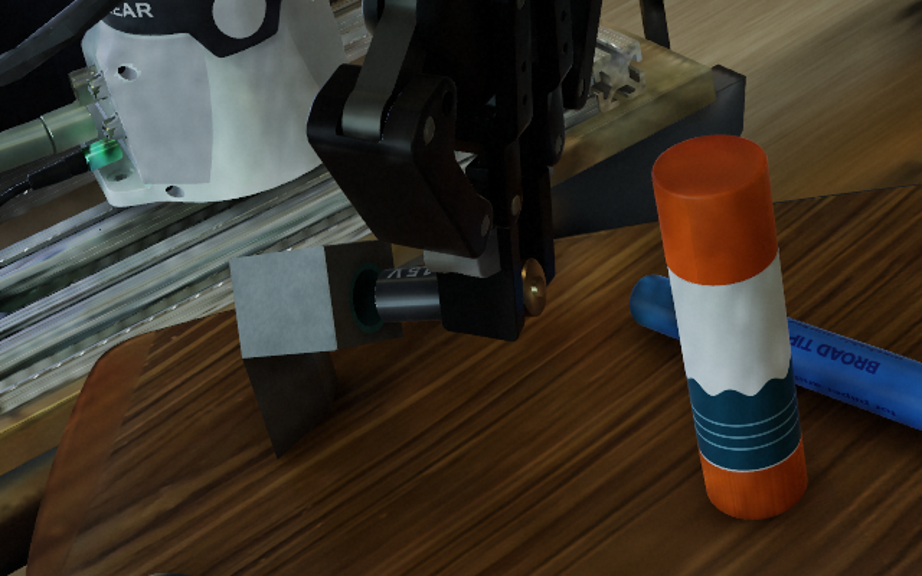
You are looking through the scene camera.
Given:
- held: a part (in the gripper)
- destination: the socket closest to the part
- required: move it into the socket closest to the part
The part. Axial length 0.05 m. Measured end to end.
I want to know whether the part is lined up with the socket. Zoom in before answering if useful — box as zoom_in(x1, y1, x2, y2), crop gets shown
zoom_in(330, 170, 620, 460)
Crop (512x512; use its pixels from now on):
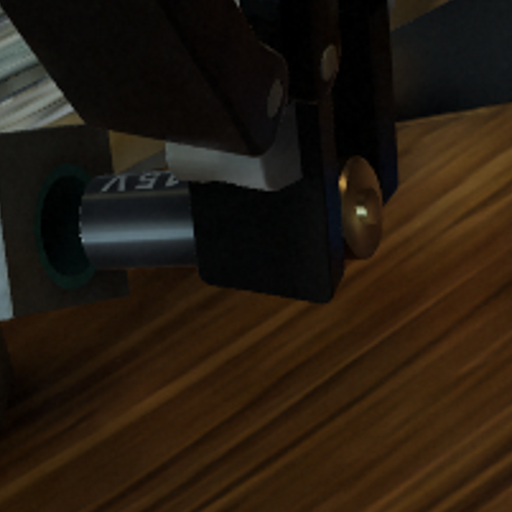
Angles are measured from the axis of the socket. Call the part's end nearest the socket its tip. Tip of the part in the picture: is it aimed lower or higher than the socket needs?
higher
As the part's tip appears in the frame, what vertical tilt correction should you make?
Tip tilted down
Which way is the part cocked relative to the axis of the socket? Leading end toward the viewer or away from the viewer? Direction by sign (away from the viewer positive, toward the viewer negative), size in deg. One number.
-9
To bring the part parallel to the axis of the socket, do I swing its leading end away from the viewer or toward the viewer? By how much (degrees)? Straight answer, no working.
away, 9°
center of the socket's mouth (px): (69, 225)
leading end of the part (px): (97, 222)
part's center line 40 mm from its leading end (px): (317, 207)
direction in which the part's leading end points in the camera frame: [-0.86, 0.06, 0.51]
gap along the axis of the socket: 6.4 mm
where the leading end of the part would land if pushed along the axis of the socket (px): (68, 225)
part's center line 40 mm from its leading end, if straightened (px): (293, 200)
